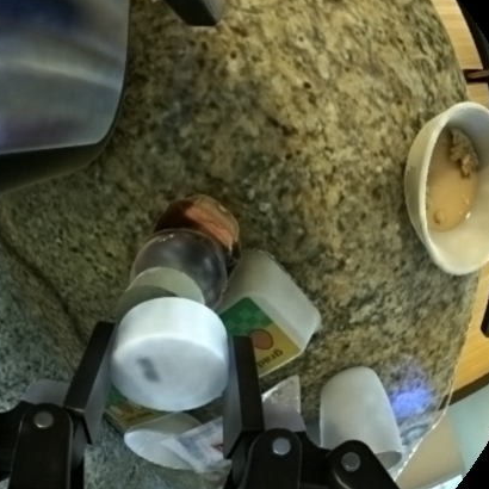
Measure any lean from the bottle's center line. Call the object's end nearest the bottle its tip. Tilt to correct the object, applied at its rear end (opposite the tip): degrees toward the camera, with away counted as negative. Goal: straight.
-5.3°

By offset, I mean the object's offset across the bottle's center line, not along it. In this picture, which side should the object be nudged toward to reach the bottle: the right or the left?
It should be nudged toward the left.

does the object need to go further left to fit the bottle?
yes

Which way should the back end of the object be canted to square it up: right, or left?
It should be canted left.

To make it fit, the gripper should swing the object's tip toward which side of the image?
Right

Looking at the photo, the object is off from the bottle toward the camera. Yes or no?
Yes
